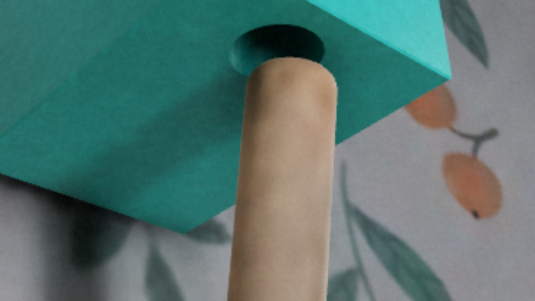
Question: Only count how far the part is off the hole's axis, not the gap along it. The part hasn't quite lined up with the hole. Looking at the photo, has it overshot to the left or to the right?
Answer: It has overshot to the right.
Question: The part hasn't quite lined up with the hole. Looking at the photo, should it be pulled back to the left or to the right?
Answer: It should be pulled back to the left.
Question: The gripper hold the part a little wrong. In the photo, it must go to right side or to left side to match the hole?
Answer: Left side
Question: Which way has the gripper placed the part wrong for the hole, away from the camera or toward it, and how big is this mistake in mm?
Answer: Away from the camera, 2.5 mm.
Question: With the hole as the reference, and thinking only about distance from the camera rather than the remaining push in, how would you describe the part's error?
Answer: Further from the camera than the target
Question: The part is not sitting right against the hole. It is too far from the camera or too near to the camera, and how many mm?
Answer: Too far from the camera, by 2.5 mm.
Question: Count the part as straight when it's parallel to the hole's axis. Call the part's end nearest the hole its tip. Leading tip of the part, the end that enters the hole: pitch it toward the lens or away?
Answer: Away
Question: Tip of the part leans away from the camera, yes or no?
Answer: No
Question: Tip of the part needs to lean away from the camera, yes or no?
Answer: Yes
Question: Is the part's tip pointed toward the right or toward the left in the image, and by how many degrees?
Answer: Toward the right, 8°
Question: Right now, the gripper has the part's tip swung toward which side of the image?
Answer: Right
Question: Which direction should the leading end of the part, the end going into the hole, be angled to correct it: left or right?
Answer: left
